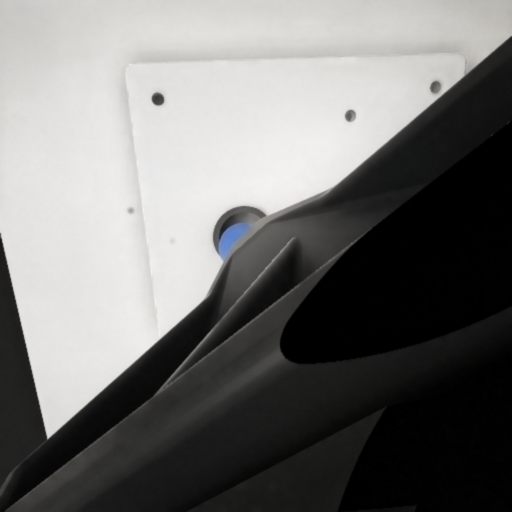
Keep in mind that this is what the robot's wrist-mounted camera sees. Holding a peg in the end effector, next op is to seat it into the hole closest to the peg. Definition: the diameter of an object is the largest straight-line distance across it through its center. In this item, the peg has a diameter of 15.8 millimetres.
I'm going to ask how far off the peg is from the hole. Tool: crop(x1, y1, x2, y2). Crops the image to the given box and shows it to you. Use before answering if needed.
crop(190, 170, 310, 290)
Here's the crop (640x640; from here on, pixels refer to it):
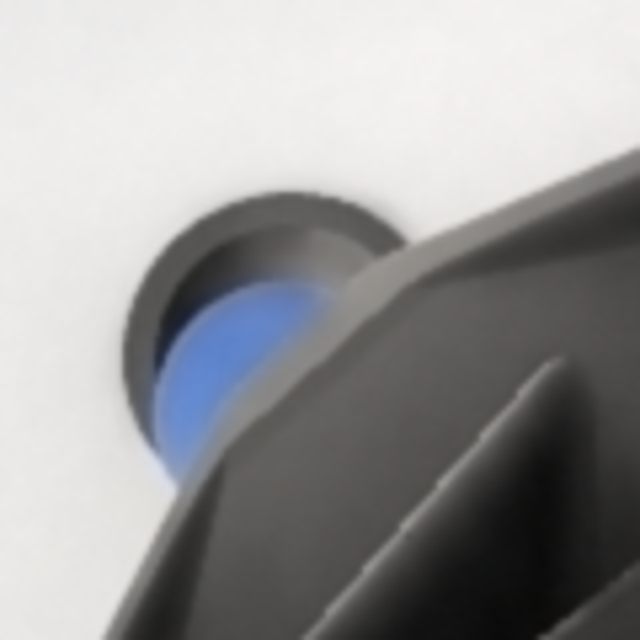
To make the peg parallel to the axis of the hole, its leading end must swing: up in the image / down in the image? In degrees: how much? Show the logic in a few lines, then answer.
Leading end at [277, 409]
10 mm back along its center line: [327, 437]
If it were straight, that would be at [294, 450]
The difference has a component of 11.8 px up in the image
At about 17.05 px/mm, that's 11.8 / 17.05 = 0.7 mm
Its back end leans asin(0.7 / 10) = 4° that way, so its leading end points down in the image
Answer: up, 4 deg
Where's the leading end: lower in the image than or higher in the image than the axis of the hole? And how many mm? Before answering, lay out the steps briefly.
Leading end at [277, 409], hole at [289, 357]
Gap along the axis ≈ 6.8 mm
Pushed straight in, it lands at [267, 385]
Its miss has a component of 26.5 px down in the image
Scale that way ≈ 15.21 px/mm
Offset = 26.5 / 15.21 = 1.7 mm
Answer: lower, 1.7 mm
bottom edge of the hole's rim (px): [290, 487]
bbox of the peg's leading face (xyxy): [151, 280, 399, 536]
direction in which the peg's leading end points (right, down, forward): [-0.32, -0.18, 0.93]
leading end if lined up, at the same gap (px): [300, 381]
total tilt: 12 deg
